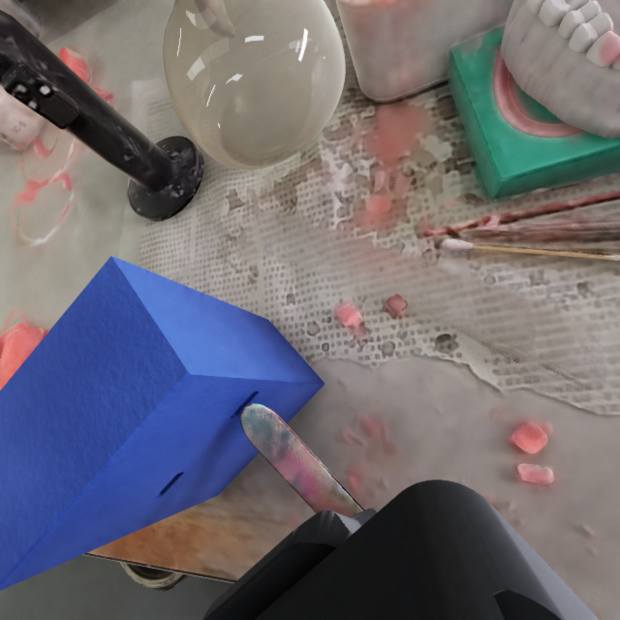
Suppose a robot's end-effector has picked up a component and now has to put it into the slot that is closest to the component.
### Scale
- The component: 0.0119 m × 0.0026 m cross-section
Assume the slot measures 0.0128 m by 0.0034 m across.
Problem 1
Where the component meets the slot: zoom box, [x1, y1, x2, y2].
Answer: [180, 310, 380, 510]
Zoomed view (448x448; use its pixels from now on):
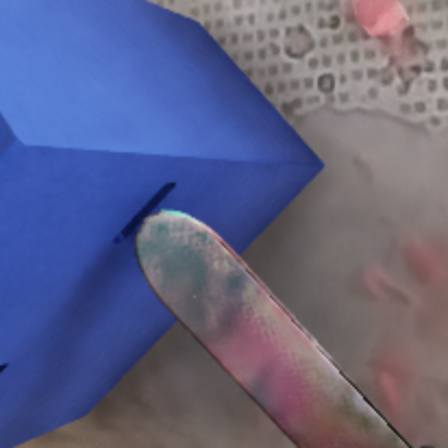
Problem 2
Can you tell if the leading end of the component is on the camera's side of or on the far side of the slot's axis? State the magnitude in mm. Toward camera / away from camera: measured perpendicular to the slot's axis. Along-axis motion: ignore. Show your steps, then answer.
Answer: Leading end at [144, 218], slot at [143, 213]
Gap along the axis ≈ 1.6 mm
Pushed straight in, it lands at [137, 210]
Its miss has a component of 6.2 px towards the camera
Scale that way ≈ 2.45 px/mm
Offset = 6.2 / 2.45 = 2.5 mm
Answer: Camera's side, 2.5 mm
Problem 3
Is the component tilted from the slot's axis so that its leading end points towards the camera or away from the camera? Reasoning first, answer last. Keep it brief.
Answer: If it were straight, the component would be seen about 70° from end-on
It's seen about 91° from end-on
Its tail end leans 91 - 70 = 21° away from the camera, so its leading end points towards the camera
Answer: Towards
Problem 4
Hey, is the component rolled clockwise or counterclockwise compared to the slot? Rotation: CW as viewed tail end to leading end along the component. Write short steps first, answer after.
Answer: Across its leading end, its midline runs from [127, 234] to [160, 203]
Matched to the slot, that would run from [129, 233] to [159, 204]
So it's rolled about 12° clockwise
Answer: Clockwise
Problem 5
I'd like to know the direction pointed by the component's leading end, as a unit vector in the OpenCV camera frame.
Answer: [-0.69, -0.72, 0.06]
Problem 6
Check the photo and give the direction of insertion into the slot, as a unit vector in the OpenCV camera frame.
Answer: [-0.63, -0.64, 0.43]
